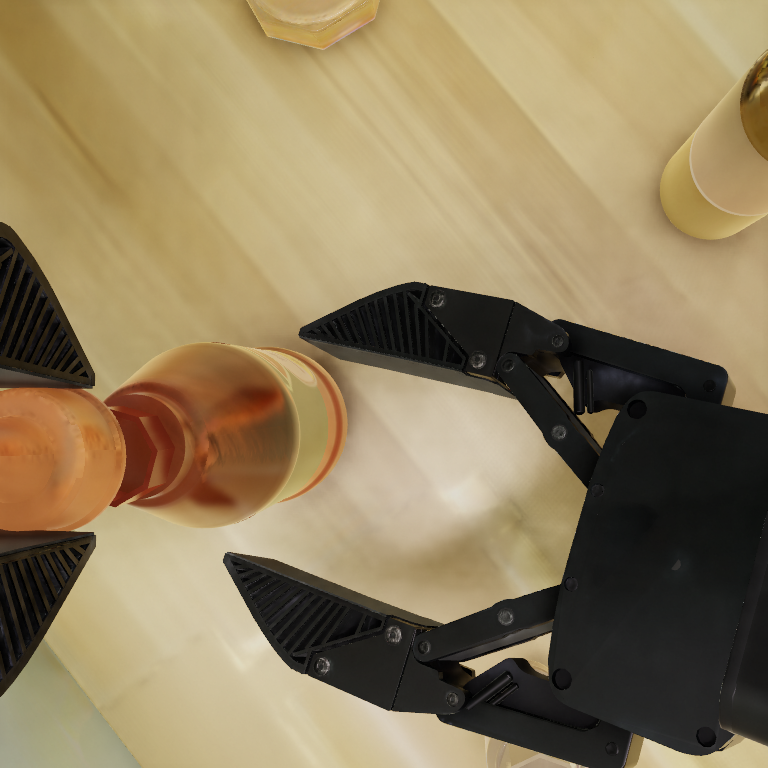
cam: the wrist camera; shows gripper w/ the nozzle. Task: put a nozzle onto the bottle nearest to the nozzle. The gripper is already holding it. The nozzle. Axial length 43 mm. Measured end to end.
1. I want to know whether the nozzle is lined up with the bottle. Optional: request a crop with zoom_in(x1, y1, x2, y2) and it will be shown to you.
zoom_in(0, 320, 280, 600)
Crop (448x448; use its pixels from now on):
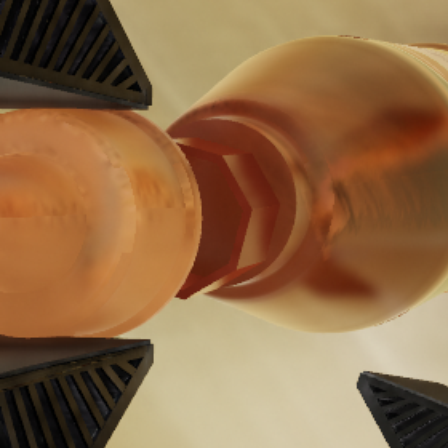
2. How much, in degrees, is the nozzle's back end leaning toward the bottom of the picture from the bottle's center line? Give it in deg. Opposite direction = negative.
-4
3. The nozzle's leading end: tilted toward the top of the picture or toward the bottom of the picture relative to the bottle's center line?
down
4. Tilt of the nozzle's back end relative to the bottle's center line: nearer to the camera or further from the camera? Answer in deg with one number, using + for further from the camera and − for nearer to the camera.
1
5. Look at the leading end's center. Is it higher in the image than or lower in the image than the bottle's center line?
higher
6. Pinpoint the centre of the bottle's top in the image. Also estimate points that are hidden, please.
(174, 219)
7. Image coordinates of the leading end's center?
(89, 220)
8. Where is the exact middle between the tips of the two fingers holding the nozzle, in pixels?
(57, 221)
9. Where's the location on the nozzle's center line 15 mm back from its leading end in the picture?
(33, 221)
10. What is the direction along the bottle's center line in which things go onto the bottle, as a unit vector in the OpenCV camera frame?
[0.09, 0.01, 1.00]
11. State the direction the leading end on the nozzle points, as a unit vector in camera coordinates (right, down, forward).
[0.12, 0.07, 0.99]
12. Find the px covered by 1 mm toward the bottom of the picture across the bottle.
6.4
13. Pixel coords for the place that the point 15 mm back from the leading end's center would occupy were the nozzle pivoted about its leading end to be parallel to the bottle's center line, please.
(36, 229)
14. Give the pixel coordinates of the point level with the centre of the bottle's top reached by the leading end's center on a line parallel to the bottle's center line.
(172, 207)
